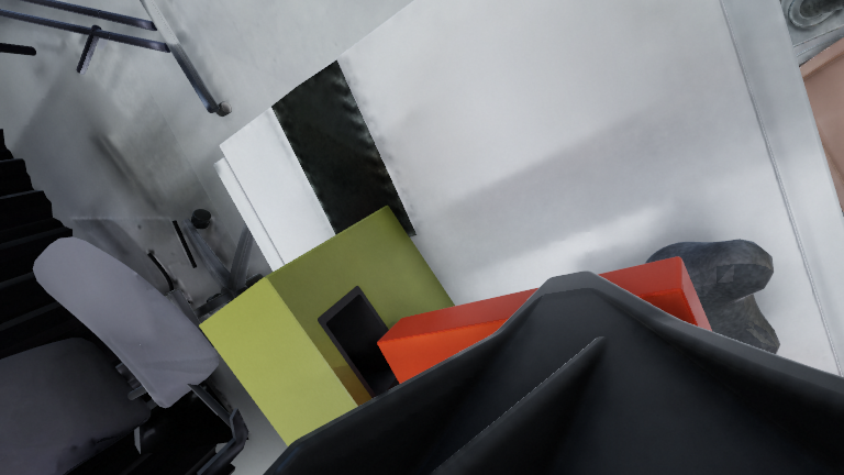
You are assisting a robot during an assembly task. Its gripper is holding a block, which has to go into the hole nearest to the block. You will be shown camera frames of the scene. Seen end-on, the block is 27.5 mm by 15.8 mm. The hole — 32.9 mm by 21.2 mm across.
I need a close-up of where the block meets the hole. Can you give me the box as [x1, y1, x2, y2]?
[260, 195, 540, 475]
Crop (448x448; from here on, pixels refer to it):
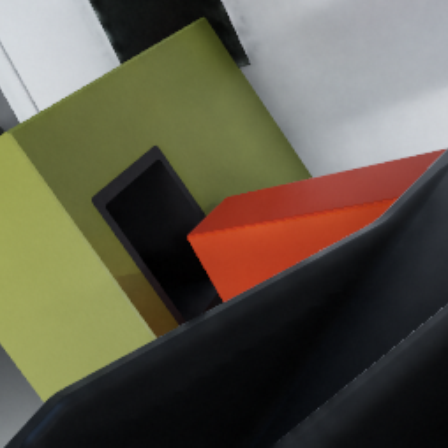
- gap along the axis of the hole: 8.5 mm
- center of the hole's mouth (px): (174,239)
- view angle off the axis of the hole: 44°
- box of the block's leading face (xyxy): [184, 196, 279, 342]
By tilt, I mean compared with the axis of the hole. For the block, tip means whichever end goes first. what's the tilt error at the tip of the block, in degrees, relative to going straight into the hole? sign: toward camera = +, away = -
-4°
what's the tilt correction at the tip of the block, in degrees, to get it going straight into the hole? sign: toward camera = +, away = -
+4°
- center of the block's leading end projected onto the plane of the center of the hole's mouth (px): (209,276)
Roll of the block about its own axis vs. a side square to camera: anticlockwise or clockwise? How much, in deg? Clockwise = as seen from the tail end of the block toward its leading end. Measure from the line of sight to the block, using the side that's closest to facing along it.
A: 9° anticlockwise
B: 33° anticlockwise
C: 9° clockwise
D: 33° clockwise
B
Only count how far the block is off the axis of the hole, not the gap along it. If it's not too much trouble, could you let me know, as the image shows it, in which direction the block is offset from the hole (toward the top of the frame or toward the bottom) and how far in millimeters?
Toward the bottom of the frame, 10.6 mm
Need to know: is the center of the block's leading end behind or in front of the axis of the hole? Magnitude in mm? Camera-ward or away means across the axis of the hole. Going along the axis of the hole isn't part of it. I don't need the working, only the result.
6.6 mm behind
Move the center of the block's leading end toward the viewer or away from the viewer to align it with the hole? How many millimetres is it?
6.6 mm toward
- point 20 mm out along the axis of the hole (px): (236,212)
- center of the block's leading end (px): (234,267)
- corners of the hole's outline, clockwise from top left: (104,205), (159,158), (235,267), (191,329)
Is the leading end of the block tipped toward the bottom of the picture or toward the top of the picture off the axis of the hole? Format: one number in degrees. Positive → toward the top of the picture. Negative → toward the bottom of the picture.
9
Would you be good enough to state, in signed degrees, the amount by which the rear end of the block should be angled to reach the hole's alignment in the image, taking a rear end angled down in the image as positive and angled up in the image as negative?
-9°
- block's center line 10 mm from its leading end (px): (267,263)
